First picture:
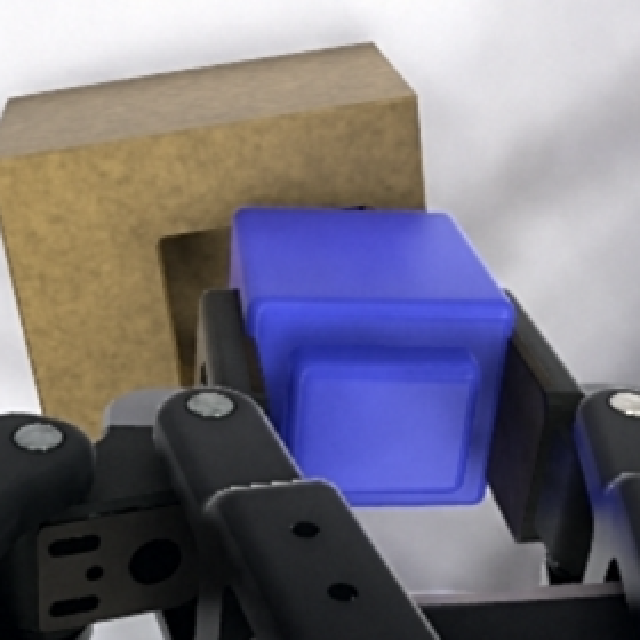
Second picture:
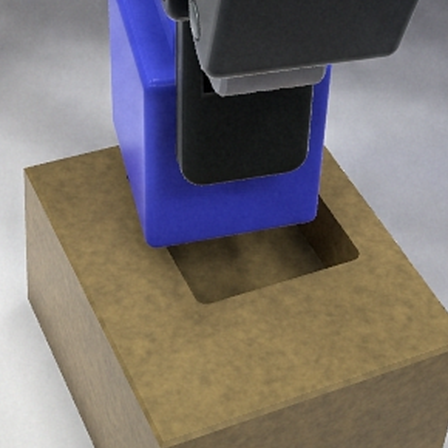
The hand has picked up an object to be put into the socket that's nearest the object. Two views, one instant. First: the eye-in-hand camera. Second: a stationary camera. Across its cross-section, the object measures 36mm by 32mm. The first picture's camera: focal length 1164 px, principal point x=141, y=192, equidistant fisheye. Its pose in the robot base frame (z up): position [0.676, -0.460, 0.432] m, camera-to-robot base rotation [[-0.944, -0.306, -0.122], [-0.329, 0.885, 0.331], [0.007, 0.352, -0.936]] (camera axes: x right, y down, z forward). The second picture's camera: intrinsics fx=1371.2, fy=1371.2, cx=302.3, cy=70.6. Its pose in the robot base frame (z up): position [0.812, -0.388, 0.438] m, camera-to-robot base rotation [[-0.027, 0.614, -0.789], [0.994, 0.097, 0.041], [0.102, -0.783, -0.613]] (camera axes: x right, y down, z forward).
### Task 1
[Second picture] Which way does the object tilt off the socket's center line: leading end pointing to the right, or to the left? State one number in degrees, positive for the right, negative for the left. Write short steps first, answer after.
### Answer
Leading end at x=211, y=171
10 mm back along its center line: x=212, y=132
If it were straight, that would be at x=214, y=131
The difference has a component of 2.0 px to the left
At about 5.38 px/mm, that's 2.0 / 5.38 = 0.4 mm
Its rear end leans asin(0.4 / 10) = 2° that way, so its leading end points to the right
Final answer: 2

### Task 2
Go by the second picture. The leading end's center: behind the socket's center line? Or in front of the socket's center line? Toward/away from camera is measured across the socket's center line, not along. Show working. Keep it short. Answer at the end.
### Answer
The second picture: leading end at x=211, y=171, socket at x=241, y=214
The first picture: leading end at x=337, y=298, socket at x=277, y=309
Let g be the gap along the axis, d the offset away from the second picture's camera, and s the offset to the right in the second picture
s ≈ -6.3 mm
In the second picture it looks 7.5 mm out along the axis: 0.72 g + 0.69 d + 0.01 s = 7.5
In the first picture it looks 10.0 mm across the axis (right is positive): 0.83 d - 0.56 s = 10.0
Solving: g = 3.0 mm, d = 7.8 mm
Final answer: Behind

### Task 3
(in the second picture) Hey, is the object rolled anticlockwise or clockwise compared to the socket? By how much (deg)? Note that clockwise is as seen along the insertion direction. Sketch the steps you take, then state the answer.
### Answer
Across its leading end, its midline runs from x=128, y=184 to x=291, y=158
Matched to the socket, that would run from x=132, y=194 to x=286, y=148
So it's rolled about 10° clockwise
Final answer: Clockwise, 10 deg

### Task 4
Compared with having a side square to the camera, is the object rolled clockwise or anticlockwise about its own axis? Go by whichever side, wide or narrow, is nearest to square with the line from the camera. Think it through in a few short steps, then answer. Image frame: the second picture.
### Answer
Across its leading end, its midline runs from x=128, y=184 to x=291, y=158
Square to the camera, that would run from x=127, y=168 to x=294, y=173
So it's rolled about 15° anticlockwise
Final answer: Anticlockwise

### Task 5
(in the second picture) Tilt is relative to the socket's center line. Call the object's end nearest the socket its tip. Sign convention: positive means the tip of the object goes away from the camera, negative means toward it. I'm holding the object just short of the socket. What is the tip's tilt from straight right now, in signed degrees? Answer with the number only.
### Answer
2

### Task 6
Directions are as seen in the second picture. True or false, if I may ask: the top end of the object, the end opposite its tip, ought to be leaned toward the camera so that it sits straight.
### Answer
False
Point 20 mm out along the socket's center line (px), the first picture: x=292, y=368
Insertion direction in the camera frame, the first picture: [-0.01, -0.35, 0.94]
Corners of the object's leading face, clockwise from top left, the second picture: x=111, y=120, x=267, y=98, x=318, y=224, x=147, y=254
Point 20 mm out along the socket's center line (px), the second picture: x=249, y=133
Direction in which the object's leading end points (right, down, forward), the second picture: [-0.07, 0.76, 0.65]
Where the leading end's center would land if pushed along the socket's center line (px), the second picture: x=210, y=183
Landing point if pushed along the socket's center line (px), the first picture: x=334, y=290

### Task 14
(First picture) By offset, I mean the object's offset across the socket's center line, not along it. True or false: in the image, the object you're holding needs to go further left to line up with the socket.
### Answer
True

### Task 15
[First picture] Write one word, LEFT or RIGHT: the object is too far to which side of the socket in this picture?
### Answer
RIGHT

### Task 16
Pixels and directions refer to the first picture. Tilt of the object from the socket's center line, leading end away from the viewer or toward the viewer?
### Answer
Away

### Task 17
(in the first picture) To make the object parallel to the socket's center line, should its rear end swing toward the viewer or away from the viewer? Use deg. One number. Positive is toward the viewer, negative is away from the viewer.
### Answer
-3
